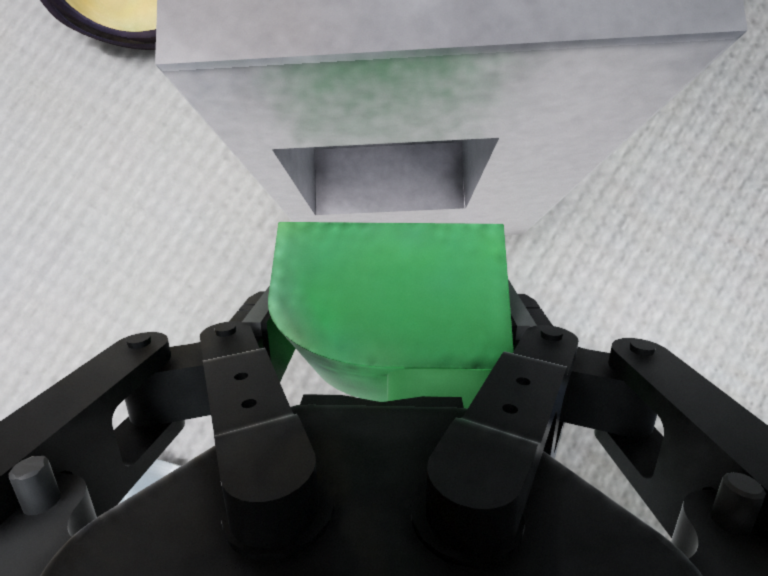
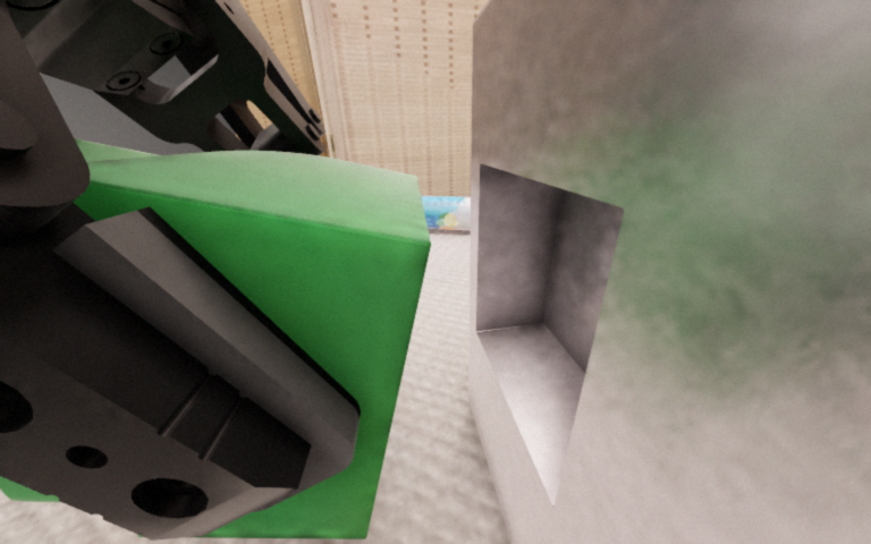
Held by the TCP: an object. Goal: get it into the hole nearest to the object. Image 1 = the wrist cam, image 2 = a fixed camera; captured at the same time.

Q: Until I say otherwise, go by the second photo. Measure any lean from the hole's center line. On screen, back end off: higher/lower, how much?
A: Higher, 14°
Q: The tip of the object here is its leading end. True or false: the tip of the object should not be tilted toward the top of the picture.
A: False
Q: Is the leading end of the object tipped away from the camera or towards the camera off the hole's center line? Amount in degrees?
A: away, 5 degrees
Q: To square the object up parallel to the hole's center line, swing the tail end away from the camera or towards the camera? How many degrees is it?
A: away, 5 degrees
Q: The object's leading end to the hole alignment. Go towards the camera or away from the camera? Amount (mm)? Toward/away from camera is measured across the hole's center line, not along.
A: towards, 0.3 mm
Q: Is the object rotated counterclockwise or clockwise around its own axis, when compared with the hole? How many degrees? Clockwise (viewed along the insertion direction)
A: 0 degrees
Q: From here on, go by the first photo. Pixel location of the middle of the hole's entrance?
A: (387, 184)
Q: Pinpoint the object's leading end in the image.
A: (392, 269)
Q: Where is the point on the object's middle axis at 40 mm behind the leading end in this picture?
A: (388, 387)
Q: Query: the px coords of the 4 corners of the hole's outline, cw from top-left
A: (271, 149), (499, 137), (465, 208), (315, 215)
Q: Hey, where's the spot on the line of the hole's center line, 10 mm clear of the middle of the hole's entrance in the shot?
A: (389, 212)
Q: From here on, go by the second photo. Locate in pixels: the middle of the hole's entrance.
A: (509, 303)
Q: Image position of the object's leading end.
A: (397, 319)
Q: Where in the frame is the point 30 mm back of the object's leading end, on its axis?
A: (271, 303)
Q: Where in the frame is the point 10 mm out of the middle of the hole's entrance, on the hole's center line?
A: (472, 307)
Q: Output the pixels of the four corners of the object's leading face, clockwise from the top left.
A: (417, 175), (432, 242), (366, 540), (387, 342)
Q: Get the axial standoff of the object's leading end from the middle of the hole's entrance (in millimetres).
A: 29.7 mm
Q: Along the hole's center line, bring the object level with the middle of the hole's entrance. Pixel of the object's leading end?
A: (510, 307)
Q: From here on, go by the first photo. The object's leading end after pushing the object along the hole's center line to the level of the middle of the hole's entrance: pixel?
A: (388, 185)
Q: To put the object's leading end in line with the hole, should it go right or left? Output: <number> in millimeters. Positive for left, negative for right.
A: 0.3
